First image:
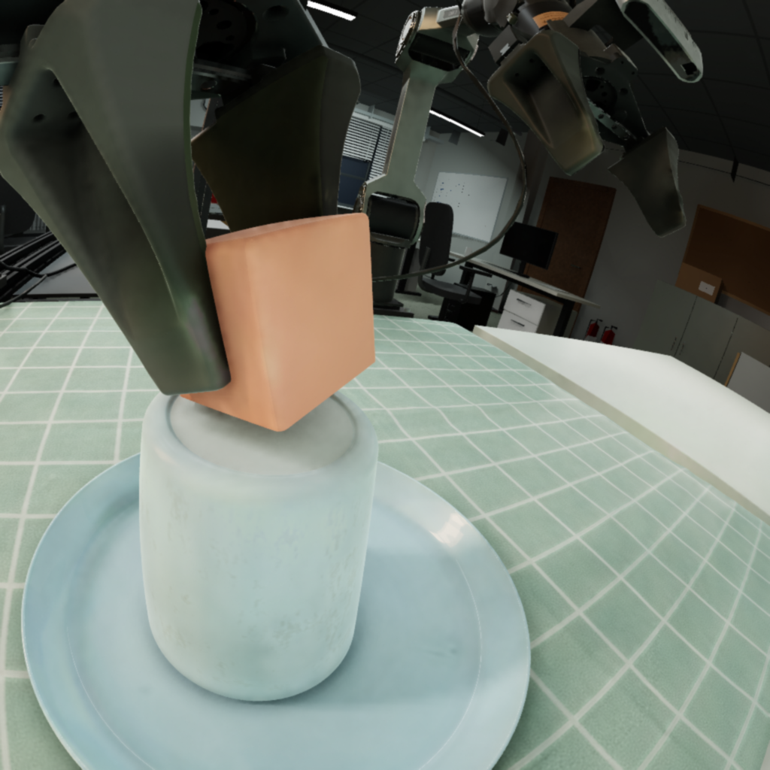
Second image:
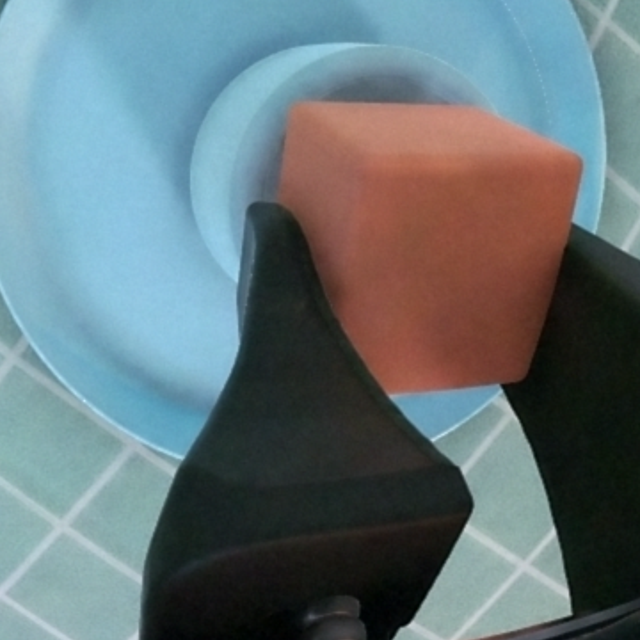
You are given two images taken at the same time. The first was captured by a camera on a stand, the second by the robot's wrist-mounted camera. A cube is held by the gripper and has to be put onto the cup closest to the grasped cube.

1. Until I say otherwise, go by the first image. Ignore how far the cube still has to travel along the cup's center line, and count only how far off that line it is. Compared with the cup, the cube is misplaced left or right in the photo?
Right

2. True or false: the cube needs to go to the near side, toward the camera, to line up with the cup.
True

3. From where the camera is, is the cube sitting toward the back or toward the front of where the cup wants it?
back

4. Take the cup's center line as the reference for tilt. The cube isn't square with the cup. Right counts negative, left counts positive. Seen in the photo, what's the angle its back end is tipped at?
17°

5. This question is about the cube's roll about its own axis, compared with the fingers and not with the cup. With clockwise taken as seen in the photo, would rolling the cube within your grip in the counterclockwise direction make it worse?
No

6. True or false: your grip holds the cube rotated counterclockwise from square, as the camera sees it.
False
